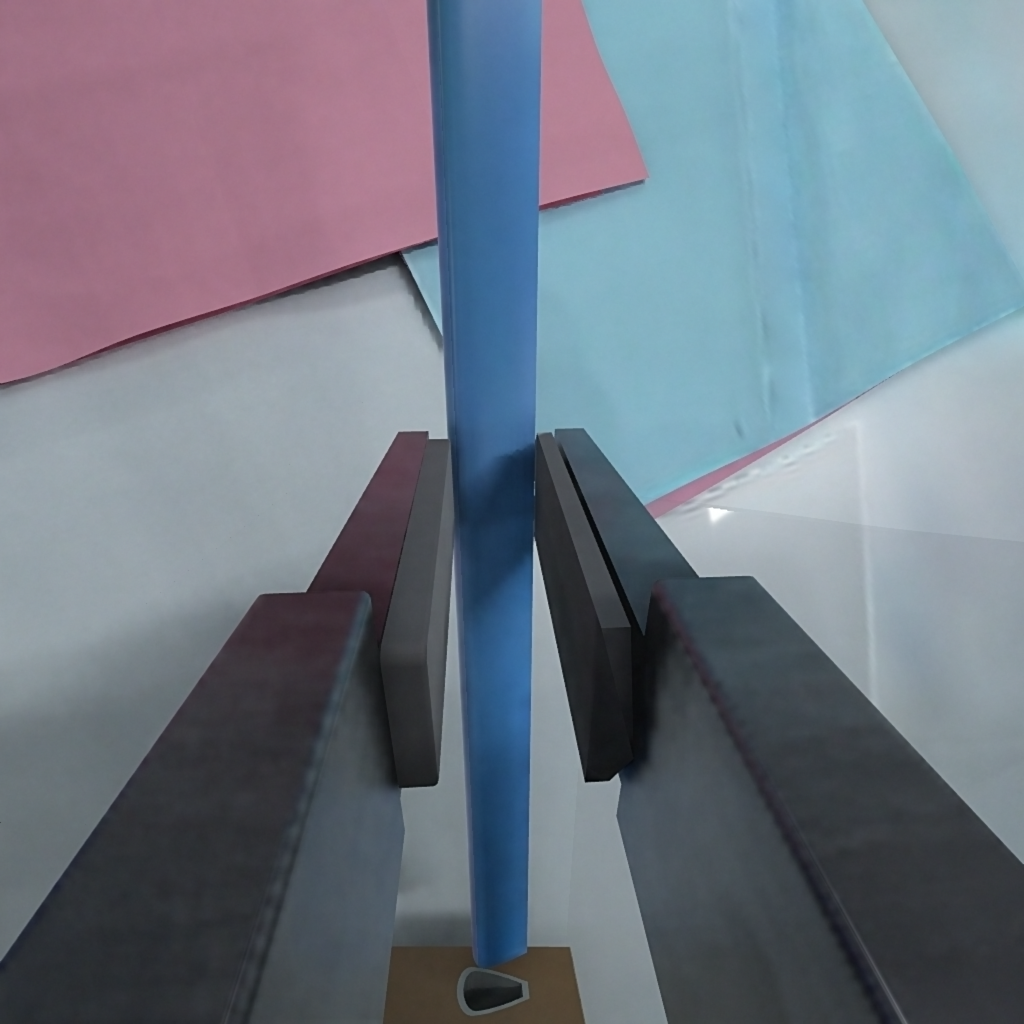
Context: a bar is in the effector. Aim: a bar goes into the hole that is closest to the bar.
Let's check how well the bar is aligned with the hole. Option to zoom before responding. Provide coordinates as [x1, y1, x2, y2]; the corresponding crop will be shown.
[330, 734, 620, 1024]
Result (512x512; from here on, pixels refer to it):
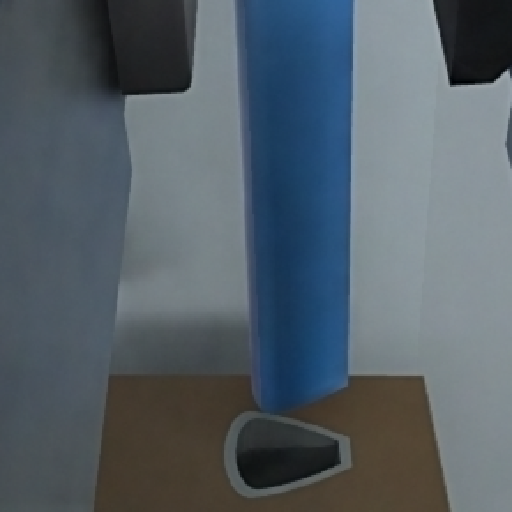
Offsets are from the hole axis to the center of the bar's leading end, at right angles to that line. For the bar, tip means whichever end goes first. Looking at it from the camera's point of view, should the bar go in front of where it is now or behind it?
behind
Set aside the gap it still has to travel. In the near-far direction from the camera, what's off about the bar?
It's too near the camera.
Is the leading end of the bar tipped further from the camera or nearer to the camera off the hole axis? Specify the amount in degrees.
14° further
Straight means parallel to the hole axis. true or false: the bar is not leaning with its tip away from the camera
false
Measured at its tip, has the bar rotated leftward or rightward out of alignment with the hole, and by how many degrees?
Rightward, 4°
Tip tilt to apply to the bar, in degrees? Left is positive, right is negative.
+4°
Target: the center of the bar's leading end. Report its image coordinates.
(299, 378)
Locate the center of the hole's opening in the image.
(287, 452)
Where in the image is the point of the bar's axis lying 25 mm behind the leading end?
(297, 257)
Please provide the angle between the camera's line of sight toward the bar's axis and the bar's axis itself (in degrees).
28
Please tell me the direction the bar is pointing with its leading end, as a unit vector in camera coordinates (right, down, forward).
[0.00, 0.93, 0.38]
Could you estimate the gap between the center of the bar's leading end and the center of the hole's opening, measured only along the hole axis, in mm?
17.5
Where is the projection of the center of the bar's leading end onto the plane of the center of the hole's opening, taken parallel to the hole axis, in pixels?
(287, 486)
